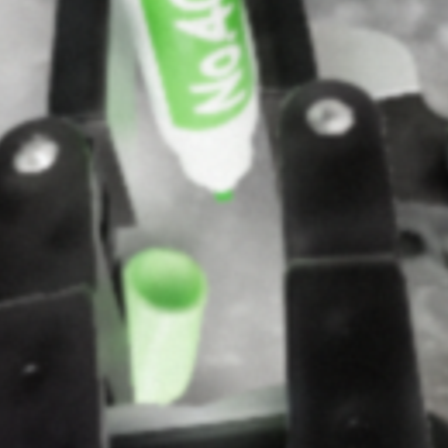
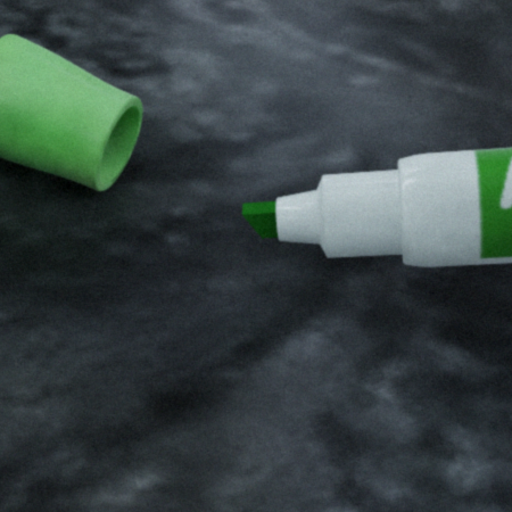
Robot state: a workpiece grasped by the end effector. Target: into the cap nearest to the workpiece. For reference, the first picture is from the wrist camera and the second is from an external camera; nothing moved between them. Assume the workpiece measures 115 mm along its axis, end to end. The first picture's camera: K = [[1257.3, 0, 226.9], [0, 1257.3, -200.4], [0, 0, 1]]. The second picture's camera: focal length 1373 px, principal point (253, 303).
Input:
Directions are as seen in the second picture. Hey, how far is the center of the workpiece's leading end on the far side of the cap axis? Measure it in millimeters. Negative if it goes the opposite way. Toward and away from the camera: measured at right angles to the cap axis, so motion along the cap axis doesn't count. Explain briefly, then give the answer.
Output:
The second picture: leading end at (243, 216), cap at (119, 145)
The first picture: leading end at (224, 193), cap at (166, 279)
Let g be the gap along the axis, d the offset away from the second picture's camera, and s the offset downward in the second picture
s ≈ 2.5 mm
In the second picture it looks 20.7 mm out along the axis: 0.95 g + 0.3 d = 20.7
In the first picture it looks 5.4 mm across the axis (right is positive): -0.91 d + 0.41 s = 5.4
Solving: g = 23.3 mm, d = -4.8 mm
So: -4.8
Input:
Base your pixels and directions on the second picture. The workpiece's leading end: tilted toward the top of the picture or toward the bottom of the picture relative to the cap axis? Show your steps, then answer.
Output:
Leading end at (243, 216)
30 mm back along its center line: (448, 204)
If it were straight, that would be at (431, 297)
The difference has a component of 93.1 px toward the top of the picture
At about 6.94 px/mm, that's 93.1 / 6.94 = 13.4 mm
Its tail end leans asin(13.4 / 30) = 27° that way, so its leading end points toward the bottom of the picture
So: down
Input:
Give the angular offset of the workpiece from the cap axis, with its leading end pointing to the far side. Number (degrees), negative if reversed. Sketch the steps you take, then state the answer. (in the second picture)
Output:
If it were straight, the workpiece would be seen about 79° from end-on
It's seen about 84° from end-on
Its tail end leans 84 - 79 = 5° to the far side, so its leading end points to the near side
So: -5
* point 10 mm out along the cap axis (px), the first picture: (178, 240)
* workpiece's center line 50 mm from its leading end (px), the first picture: (189, 29)
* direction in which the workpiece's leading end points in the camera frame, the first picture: [0.10, 0.70, 0.70]
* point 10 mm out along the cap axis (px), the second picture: (177, 170)
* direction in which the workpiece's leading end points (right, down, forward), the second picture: [-0.99, 0.05, 0.10]
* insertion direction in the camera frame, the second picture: [-0.90, -0.40, 0.17]
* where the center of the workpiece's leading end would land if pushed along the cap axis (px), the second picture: (104, 156)
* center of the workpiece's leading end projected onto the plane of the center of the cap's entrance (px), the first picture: (195, 287)
